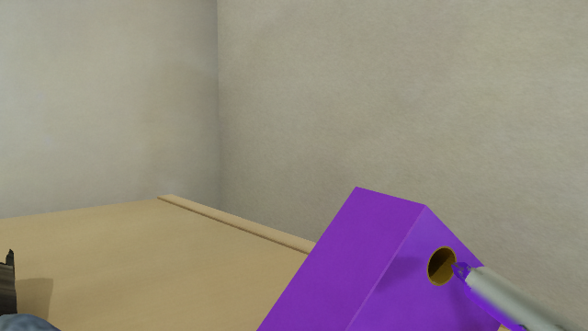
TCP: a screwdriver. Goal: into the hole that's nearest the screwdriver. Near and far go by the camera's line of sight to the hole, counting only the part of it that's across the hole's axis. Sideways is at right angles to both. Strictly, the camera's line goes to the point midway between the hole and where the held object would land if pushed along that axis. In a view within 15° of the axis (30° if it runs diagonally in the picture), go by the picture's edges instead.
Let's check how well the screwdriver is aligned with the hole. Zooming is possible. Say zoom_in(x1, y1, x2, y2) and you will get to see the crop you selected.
zoom_in(368, 111, 588, 331)
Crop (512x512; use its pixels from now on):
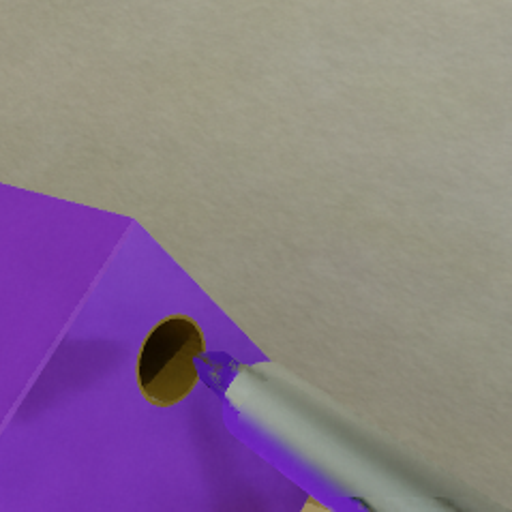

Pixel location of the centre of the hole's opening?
(171, 360)

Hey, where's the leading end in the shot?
(196, 357)

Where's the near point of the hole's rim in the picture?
(142, 349)

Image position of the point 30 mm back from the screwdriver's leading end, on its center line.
(386, 488)

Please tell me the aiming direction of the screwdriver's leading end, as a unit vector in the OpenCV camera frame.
[-0.27, -0.21, 0.94]

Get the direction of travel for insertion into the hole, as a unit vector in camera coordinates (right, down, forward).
[-0.47, -0.12, 0.87]

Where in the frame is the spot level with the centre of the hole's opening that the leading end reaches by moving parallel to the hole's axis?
(159, 343)

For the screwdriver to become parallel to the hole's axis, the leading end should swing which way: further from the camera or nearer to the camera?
Nearer

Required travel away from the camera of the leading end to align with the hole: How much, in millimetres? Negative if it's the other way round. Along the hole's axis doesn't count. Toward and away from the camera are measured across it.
+3.1

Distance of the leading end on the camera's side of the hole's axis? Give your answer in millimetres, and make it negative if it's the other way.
+3.1

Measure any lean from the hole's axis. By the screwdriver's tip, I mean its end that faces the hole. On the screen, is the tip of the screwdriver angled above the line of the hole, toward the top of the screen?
Yes

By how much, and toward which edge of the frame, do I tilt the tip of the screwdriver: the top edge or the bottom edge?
9.4° toward the bottom edge

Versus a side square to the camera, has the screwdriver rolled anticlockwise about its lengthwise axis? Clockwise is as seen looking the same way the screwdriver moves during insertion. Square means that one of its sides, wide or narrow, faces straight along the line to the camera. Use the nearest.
No
